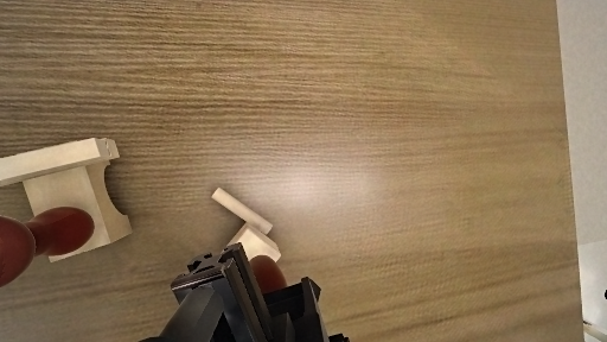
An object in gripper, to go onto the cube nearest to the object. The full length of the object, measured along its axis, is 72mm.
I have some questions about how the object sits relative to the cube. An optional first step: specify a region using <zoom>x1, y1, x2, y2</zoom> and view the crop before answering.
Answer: <zoom>190, 172, 360, 342</zoom>
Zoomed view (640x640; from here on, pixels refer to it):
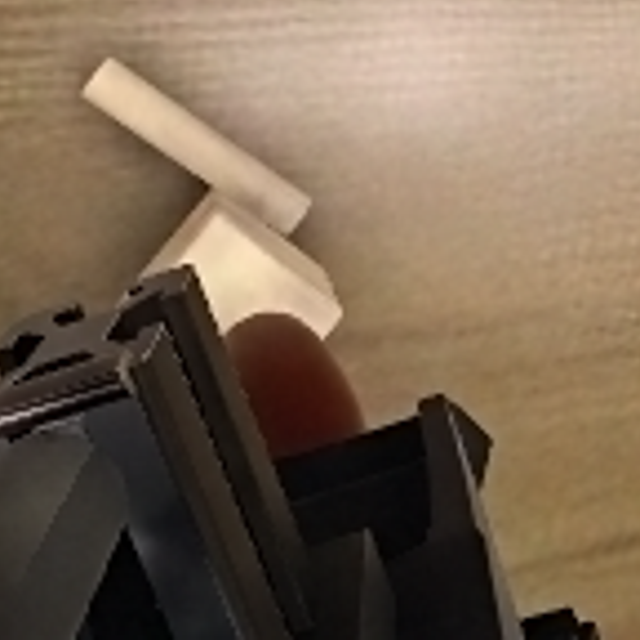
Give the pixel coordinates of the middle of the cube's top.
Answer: (224, 336)
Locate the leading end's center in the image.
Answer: (263, 366)
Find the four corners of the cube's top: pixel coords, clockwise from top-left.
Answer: (216, 212), (345, 313), (233, 460), (95, 360)
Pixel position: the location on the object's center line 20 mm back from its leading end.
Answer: (293, 431)
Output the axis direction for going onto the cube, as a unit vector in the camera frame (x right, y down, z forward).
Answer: [-0.23, 0.03, 0.97]
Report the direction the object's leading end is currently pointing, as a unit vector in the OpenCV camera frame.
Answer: [-0.35, -0.05, 0.93]
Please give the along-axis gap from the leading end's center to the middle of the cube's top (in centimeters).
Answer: 1.9 cm
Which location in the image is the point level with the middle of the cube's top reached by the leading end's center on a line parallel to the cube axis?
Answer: (256, 325)
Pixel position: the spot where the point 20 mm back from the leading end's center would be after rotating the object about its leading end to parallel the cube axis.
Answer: (273, 421)
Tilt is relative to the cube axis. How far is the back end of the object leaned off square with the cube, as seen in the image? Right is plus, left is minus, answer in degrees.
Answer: 7°
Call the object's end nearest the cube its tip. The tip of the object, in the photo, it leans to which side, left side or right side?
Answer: left
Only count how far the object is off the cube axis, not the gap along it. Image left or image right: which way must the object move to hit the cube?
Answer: Image left
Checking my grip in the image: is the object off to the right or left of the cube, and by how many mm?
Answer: Right, 6 mm
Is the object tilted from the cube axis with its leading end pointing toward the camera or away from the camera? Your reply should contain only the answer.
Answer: toward
